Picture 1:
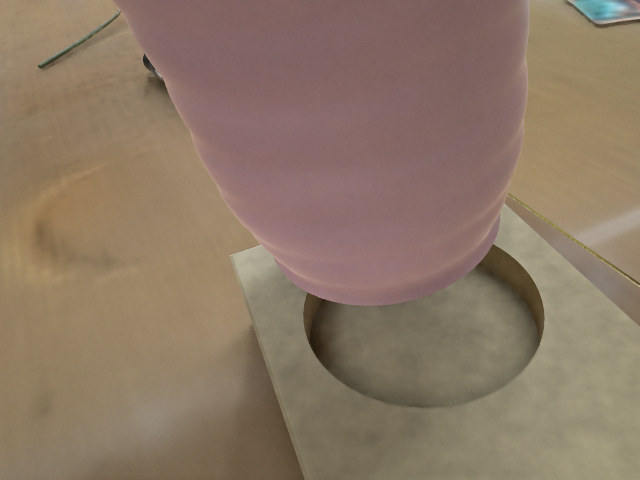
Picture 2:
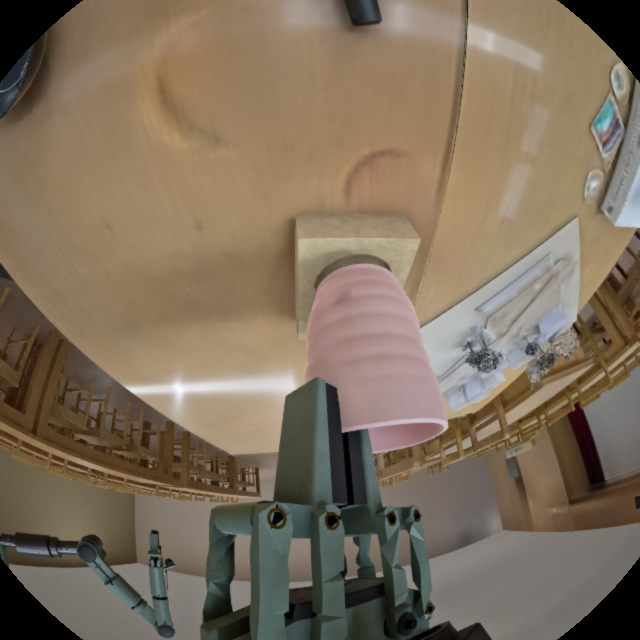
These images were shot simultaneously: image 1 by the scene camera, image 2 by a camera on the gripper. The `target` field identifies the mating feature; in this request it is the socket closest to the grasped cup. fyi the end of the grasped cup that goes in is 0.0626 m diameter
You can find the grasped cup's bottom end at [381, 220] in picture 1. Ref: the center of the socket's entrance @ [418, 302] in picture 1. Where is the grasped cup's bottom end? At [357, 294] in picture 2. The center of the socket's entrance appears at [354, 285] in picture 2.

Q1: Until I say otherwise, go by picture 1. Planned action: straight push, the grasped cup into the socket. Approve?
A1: No. Swing the grasped cup's back end 3.6° to the right and 2.6° away from the viewer, pivoting on its leading end. Move the grasped cup 9 mm to the right and 11 mm toward the viewer. Then guide it straight in.
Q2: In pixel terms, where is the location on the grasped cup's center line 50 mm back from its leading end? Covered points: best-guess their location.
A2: [349, 38]
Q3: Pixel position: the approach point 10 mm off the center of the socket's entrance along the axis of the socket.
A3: [417, 277]
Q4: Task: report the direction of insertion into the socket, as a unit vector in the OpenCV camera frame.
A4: [0.14, 0.75, 0.65]
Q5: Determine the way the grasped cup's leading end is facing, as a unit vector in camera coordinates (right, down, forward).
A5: [0.21, 0.71, 0.67]
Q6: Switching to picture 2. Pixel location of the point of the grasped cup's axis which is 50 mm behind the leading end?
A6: [368, 356]
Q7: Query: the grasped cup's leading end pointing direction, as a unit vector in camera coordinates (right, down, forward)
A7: [-0.05, -0.80, 0.60]
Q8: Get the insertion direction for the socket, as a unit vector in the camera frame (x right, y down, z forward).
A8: [-0.13, -0.79, 0.61]
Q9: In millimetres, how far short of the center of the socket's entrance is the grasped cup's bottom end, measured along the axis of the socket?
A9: 21 mm
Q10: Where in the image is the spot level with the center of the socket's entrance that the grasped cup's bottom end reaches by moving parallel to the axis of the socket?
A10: [351, 273]
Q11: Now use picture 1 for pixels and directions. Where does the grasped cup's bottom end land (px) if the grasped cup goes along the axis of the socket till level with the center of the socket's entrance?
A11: [385, 276]
